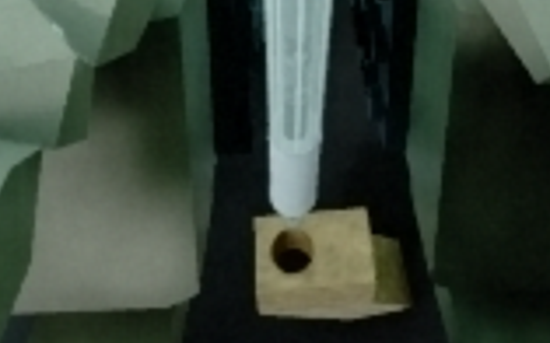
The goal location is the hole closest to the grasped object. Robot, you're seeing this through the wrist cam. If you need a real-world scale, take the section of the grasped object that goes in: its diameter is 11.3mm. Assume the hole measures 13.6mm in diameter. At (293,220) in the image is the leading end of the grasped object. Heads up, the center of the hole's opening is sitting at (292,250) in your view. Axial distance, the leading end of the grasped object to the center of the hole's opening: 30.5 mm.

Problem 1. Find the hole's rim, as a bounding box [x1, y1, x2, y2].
[270, 228, 314, 273]
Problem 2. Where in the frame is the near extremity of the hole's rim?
(293,273)
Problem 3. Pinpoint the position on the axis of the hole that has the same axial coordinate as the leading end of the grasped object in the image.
(291,211)
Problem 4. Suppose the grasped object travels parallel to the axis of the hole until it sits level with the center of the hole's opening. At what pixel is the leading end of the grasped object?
(293,258)
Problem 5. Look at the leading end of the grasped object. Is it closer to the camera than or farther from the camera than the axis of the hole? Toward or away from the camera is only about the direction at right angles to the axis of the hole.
Closer
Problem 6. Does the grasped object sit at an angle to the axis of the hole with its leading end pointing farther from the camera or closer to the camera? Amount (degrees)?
2 deg farther
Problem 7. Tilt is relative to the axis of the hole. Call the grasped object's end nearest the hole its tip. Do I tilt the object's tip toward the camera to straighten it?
Yes.
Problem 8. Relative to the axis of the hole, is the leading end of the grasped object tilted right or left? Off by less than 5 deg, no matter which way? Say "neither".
neither
